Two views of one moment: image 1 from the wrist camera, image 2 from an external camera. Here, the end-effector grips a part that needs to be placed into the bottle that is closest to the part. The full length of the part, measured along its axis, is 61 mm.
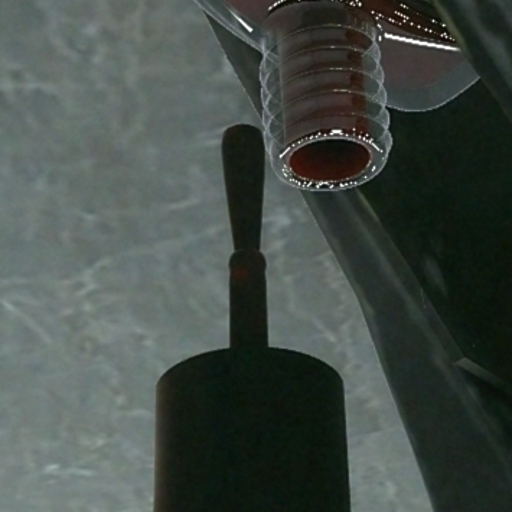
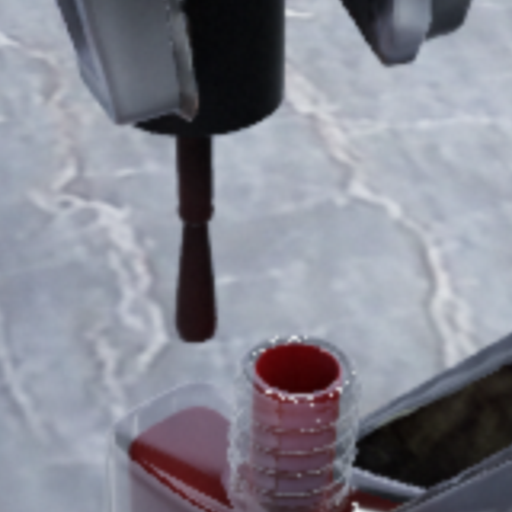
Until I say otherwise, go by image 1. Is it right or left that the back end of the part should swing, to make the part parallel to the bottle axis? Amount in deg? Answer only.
Right, 0.3°
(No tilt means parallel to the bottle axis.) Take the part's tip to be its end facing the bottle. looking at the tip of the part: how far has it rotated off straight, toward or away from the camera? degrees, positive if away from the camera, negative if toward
+2.3°
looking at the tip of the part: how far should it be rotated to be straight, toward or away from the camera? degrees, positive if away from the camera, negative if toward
-2.3°
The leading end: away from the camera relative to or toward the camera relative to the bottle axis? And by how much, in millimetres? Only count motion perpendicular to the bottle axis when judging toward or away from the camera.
Toward, 6.4 mm
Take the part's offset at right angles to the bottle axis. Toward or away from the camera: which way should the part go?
Away from the camera
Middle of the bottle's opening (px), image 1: (329, 161)
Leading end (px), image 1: (242, 131)
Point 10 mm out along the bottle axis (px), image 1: (335, 257)
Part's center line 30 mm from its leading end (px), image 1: (248, 448)
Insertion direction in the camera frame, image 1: [-0.03, -0.83, 0.55]
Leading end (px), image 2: (195, 336)
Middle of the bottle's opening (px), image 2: (297, 367)
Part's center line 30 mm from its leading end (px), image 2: (190, 36)
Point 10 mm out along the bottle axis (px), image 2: (301, 278)
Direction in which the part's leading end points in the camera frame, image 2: [-0.01, 0.78, 0.62]
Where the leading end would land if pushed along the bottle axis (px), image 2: (195, 339)
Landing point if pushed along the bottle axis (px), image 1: (242, 127)
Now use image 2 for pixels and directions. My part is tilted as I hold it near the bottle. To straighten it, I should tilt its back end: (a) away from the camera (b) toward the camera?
b
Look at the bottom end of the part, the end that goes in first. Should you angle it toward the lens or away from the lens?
away
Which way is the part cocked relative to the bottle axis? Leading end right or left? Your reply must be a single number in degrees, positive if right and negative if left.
+1.0
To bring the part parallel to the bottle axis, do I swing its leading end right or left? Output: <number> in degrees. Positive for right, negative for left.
-1.0
